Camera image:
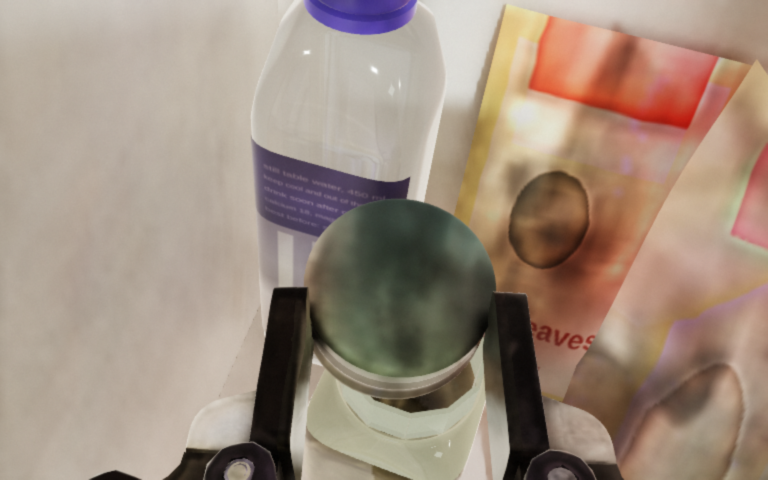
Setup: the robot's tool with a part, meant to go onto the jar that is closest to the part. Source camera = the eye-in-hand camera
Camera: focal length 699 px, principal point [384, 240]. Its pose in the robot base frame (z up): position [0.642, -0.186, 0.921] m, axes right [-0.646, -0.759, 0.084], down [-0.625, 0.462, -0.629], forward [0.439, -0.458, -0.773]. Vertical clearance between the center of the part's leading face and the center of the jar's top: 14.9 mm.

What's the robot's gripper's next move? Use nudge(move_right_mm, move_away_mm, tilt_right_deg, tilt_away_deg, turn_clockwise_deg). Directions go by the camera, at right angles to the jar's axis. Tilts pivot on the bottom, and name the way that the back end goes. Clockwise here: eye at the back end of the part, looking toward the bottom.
nudge(6.7, -0.8, -1, 11, 0)
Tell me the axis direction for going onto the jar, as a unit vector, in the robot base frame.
[0.00, 0.00, -1.00]
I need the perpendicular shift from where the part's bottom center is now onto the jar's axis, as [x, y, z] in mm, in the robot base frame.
[-5.7, -3.6, 0.0]
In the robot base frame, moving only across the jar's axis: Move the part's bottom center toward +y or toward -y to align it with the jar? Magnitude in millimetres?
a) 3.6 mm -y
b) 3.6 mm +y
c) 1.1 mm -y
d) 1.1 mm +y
a
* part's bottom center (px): [394, 308]
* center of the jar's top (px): [413, 347]
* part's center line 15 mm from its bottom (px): [399, 282]
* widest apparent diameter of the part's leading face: 181 px
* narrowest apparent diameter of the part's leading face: 170 px
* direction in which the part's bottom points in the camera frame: [-0.06, 0.47, 0.88]
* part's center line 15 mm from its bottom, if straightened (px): [400, 271]
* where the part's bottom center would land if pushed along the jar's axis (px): [388, 339]
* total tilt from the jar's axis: 11.2 deg
